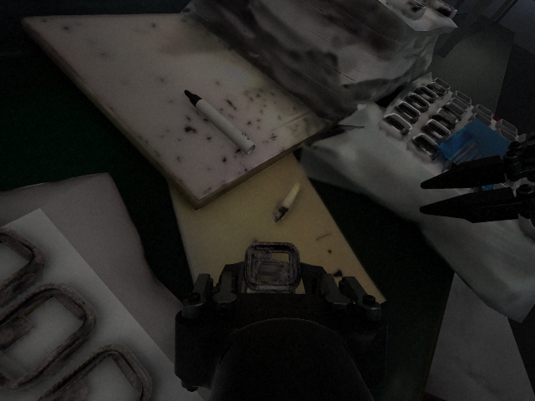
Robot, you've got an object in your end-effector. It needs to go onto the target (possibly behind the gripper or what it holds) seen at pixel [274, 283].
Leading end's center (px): (272, 268)
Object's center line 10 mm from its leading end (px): (272, 263)
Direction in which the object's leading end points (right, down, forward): [-0.03, 0.64, 0.77]

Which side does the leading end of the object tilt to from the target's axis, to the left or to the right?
Right

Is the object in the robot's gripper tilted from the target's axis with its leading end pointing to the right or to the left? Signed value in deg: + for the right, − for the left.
+16

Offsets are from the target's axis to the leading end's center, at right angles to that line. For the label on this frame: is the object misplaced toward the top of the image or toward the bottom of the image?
Top
